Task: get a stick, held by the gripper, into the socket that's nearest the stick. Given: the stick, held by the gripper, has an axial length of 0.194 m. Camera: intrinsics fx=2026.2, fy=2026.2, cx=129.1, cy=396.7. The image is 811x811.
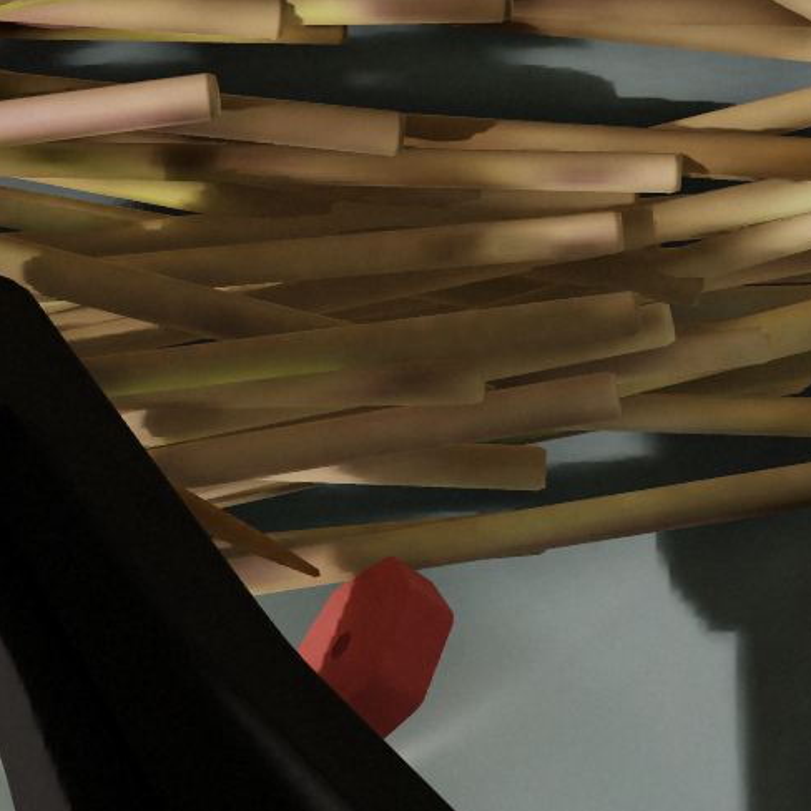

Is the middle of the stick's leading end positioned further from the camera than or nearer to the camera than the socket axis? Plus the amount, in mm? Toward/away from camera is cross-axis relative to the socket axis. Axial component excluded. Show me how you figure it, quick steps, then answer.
Leading end at (320, 575), socket at (340, 645)
Gap along the axis ≈ 3.0 mm
Pushed straight in, it lands at (353, 597)
Its miss has a component of 16.5 px further from the camera
Scale that way ≈ 5.32 px/mm
Offset = 16.5 / 5.32 = 3.1 mm
Answer: further, 3.1 mm
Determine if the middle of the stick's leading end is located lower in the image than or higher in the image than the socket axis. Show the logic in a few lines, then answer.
Leading end at (320, 575), socket at (340, 645)
Gap along the axis ≈ 3.0 mm
Pushed straight in, it lands at (353, 597)
Its miss has a component of 46.4 px toward the top of the picture
Scale that way ≈ 13.99 px/mm
Offset = 46.4 / 13.99 = 3.3 mm
Answer: higher
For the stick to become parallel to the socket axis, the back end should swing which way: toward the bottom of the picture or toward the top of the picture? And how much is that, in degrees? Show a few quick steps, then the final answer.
Leading end at (320, 575)
10 mm back along its center line: (206, 517)
If it were straight, that would be at (210, 500)
The difference has a component of 16.0 px toward the bottom of the picture
At about 14.18 px/mm, that's 16.0 / 14.18 = 1.1 mm
Its back end leans asin(1.1 / 10) = 6° that way, so its leading end points toward the top of the picture
Answer: up, 6 deg
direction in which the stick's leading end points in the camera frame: [0.83, 0.44, 0.34]
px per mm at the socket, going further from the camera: 5.4
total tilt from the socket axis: 9 deg
